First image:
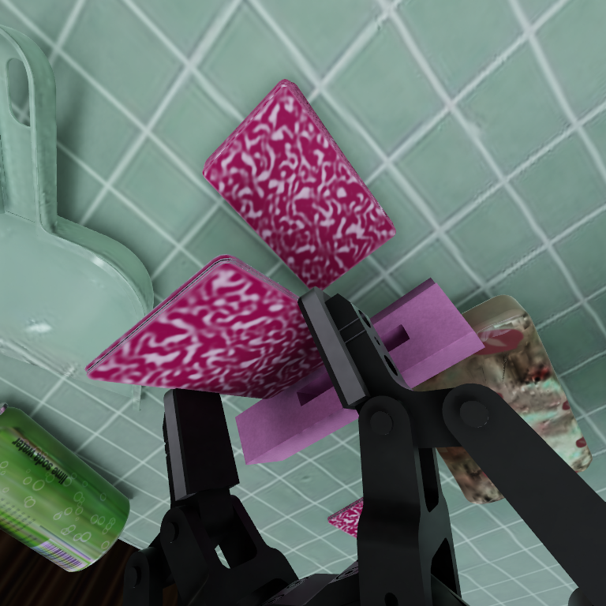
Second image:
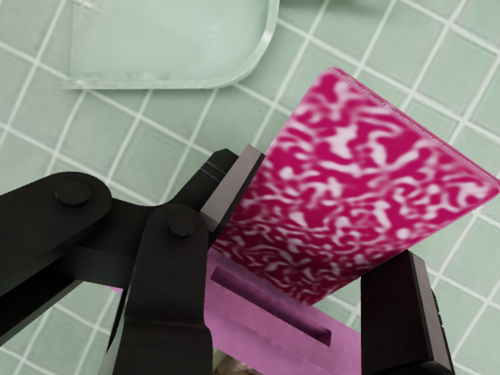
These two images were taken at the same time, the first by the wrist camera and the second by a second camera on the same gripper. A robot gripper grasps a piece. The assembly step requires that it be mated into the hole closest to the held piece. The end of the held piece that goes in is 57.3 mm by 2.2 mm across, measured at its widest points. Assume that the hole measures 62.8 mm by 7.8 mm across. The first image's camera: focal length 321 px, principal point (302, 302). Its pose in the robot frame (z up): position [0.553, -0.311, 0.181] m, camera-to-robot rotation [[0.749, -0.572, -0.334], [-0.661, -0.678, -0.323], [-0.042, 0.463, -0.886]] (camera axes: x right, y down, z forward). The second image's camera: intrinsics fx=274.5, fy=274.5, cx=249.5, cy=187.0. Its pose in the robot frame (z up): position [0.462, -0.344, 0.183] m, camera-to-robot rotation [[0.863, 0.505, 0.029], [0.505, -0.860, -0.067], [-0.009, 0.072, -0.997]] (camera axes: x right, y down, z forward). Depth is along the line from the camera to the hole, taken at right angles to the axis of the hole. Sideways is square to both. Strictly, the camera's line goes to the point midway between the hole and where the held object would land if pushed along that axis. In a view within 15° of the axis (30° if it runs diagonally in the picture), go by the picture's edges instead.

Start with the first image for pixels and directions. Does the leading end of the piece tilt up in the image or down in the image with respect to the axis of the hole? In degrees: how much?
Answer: down, 1°

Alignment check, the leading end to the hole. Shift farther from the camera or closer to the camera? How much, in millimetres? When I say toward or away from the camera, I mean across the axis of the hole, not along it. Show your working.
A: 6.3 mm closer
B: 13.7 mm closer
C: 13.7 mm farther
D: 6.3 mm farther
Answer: The first image: leading end at (313, 369), hole at (348, 367)
The second image: leading end at (256, 274), hole at (272, 305)
Let g be the gap along the axis, d the offset away from the first image's camera, and s the offset downward in the first image
s ≈ 5.4 mm
In the first image it looks 15.3 mm out along the axis: 0.48 g + 0.88 d - 0.03 s = 15.3
In the second image it looks -14.7 mm across the axis (down is positive): -0.97 d - 0.26 s = -14.7
Solving: g = 7.1 mm, d = 13.7 mm
=> B

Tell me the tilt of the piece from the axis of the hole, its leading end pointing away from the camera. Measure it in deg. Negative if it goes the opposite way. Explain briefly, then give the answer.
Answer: Leading end at (313, 369)
50 mm back along its center line: (244, 349)
If it were straight, that would be at (237, 349)
The difference has a component of 6.2 px closer to the camera
At about 1.94 px/mm, that's 6.2 / 1.94 = 3.2 mm
Its rear end leans asin(3.2 / 50) = 4° that way, so its leading end points farther from the camera
=> 4
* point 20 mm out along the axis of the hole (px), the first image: (326, 360)
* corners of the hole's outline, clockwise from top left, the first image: (296, 392), (401, 323), (410, 338), (301, 406)
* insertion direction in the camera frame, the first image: [0.57, 0.30, 0.76]
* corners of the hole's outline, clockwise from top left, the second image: (216, 265), (331, 331), (330, 347), (209, 278)
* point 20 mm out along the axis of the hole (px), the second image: (295, 286)
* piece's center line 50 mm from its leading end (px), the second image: (325, 212)
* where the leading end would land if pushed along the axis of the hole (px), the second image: (250, 281)
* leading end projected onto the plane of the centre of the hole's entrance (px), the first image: (321, 371)

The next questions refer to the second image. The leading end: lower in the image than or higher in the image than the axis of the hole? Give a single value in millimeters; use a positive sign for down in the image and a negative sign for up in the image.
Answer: -14.8
